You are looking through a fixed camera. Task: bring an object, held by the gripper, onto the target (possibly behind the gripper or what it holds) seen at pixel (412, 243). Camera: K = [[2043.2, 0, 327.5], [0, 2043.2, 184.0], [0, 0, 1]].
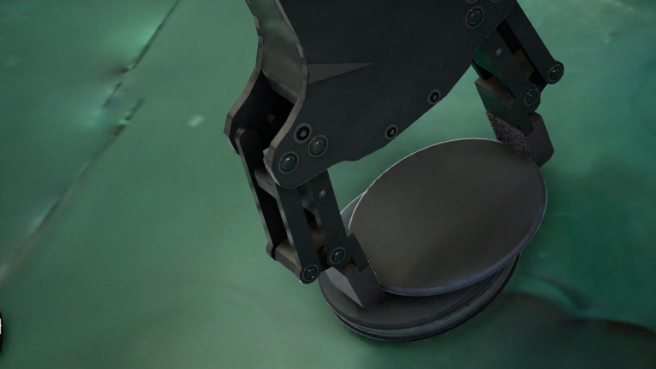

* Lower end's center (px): (447, 218)
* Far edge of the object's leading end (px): (416, 156)
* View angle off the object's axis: 47.0 deg
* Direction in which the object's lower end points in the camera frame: [0.35, 0.67, 0.65]
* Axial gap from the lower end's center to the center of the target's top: 0.0041 m
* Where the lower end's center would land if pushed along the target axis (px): (451, 226)

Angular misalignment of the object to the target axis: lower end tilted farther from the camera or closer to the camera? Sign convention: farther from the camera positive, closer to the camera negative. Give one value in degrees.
-1.3

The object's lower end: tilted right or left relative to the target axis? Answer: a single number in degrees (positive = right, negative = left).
0.0
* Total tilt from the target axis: 1.3 deg
